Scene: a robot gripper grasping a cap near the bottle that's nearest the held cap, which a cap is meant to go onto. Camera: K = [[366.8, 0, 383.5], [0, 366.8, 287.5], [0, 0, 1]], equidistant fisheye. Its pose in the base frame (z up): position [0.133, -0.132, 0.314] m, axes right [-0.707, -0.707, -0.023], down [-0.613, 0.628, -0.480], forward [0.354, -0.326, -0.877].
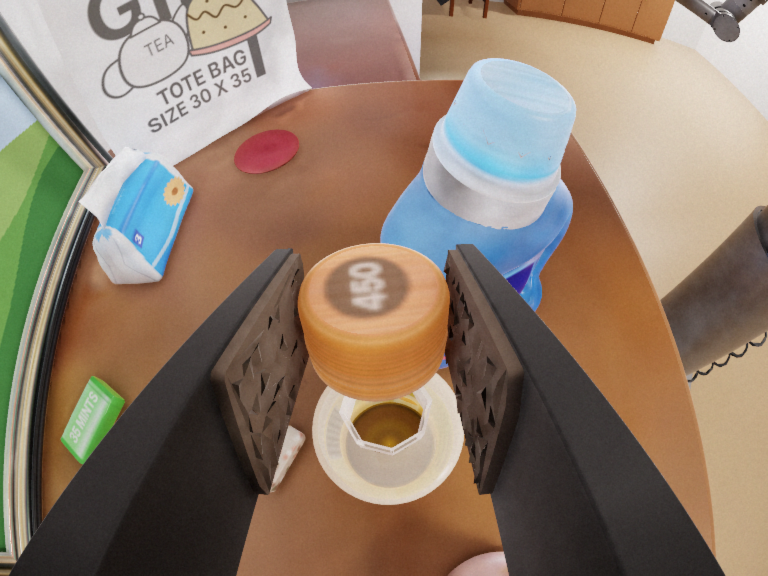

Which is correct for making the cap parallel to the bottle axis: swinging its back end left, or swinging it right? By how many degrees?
1 degree right
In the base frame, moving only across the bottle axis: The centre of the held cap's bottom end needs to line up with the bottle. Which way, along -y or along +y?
+y
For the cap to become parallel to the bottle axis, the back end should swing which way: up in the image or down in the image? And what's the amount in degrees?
18 degrees down
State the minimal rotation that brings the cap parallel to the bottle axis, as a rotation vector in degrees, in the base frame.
[-12, -13, 0]
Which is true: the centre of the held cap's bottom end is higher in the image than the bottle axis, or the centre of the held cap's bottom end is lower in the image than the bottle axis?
higher
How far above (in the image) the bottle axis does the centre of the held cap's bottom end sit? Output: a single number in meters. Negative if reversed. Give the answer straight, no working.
0.0112
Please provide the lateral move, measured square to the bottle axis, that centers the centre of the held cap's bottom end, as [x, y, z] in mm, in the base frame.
[-9.1, 6.7, 0.0]
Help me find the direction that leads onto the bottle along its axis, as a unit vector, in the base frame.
[0.00, 0.00, -1.00]
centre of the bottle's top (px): x=385, y=407
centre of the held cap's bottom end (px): x=377, y=343
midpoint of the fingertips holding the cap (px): x=375, y=300
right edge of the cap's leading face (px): x=444, y=341
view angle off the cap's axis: 38 degrees
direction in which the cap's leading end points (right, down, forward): [0.04, 0.73, 0.68]
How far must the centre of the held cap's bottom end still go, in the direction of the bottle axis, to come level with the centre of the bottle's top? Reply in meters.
Hard to tell from nearly end-on: probably 0.0150 to 0.0270 m. A look from the side would settle it.
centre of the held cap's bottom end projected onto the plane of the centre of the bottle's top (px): x=380, y=369
